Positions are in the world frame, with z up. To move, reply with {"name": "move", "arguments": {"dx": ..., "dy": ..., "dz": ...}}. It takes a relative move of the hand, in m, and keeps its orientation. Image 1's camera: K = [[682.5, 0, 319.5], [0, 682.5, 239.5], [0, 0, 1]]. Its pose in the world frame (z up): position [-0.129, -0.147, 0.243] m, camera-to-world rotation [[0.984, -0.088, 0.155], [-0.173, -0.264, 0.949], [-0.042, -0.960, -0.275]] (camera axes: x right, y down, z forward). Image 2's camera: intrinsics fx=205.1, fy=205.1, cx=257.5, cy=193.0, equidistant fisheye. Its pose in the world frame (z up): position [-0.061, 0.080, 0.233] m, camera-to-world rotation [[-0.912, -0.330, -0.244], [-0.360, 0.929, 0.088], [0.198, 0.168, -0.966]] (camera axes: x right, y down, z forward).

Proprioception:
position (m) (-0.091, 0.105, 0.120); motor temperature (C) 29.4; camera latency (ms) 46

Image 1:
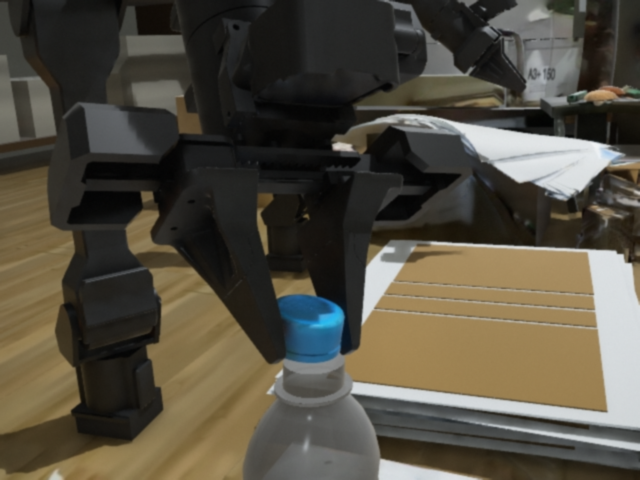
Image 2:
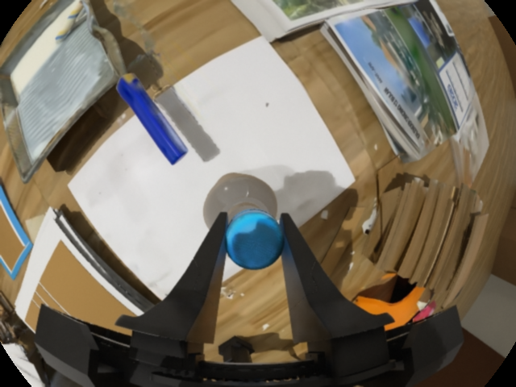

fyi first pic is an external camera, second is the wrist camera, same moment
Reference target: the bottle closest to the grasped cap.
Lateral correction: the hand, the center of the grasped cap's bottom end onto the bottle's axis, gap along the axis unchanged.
{"name": "move", "arguments": {"dx": 0.004, "dy": -0.002, "dz": 0.000}}
